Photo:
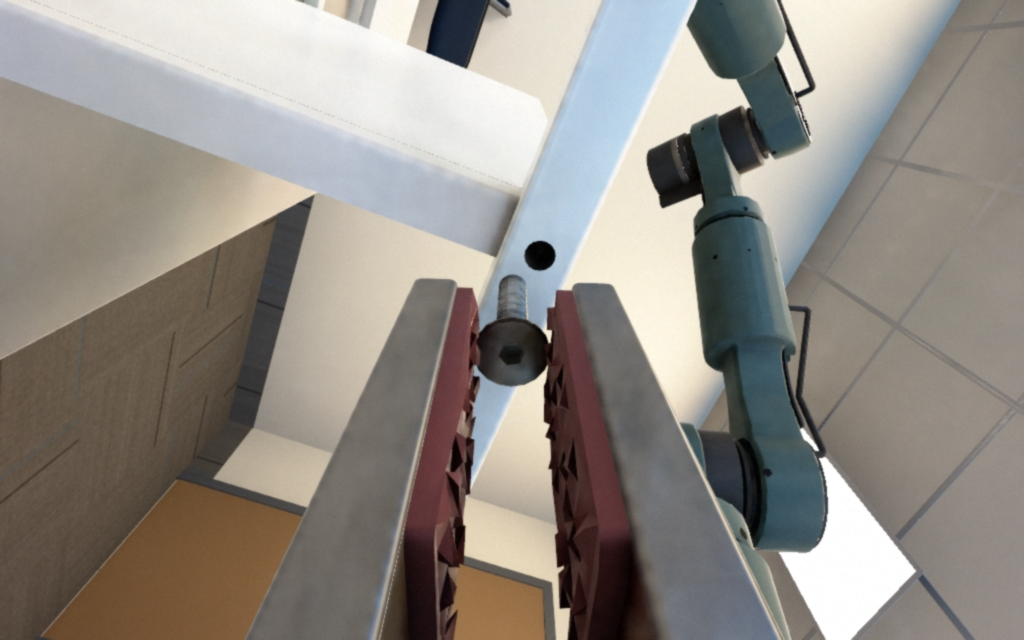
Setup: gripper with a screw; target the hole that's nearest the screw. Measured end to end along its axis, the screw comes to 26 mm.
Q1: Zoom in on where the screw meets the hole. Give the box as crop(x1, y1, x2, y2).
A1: crop(420, 230, 610, 420)
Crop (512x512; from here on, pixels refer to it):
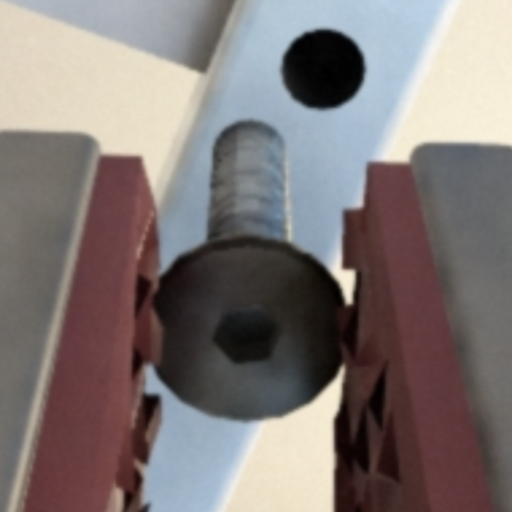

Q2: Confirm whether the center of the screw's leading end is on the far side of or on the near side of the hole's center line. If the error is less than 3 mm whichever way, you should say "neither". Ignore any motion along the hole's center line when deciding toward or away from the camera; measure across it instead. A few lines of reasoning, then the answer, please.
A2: Leading end at [249, 151], hole at [323, 69]
Gap along the axis ≈ 17.7 mm
Pushed straight in, it lands at [255, 67]
Its miss has a component of 2.7 px to the near side
Scale that way ≈ 12.62 px/mm
Offset = 2.7 / 12.62 = 0.2 mm
Answer: neither

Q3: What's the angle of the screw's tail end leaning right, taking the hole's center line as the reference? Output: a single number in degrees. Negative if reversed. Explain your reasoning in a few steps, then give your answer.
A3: Leading end at [249, 151]
20 mm back along its center line: [247, 284]
If it were straight, that would be at [241, 286]
The difference has a component of 6.5 px right
At about 18.83 px/mm, that's 6.5 / 18.83 = 0.3 mm
Its tail end leans asin(0.3 / 20) = 1° that way, so its leading end points left
Answer: 1

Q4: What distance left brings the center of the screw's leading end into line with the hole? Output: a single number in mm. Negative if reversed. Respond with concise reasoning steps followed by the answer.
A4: Leading end at [249, 151], hole at [323, 69]
Gap along the axis ≈ 17.7 mm
Pushed straight in, it lands at [255, 67]
Its miss has a component of 68.1 px left
Scale that way ≈ 13.17 px/mm
Offset = 68.1 / 13.17 = 5.2 mm
Answer: -5.2

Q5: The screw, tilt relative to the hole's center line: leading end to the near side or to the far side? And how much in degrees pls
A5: 0°
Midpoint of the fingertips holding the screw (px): [249, 305]
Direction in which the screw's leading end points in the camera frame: [0.01, -0.41, 0.91]
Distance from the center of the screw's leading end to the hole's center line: 5.2 mm
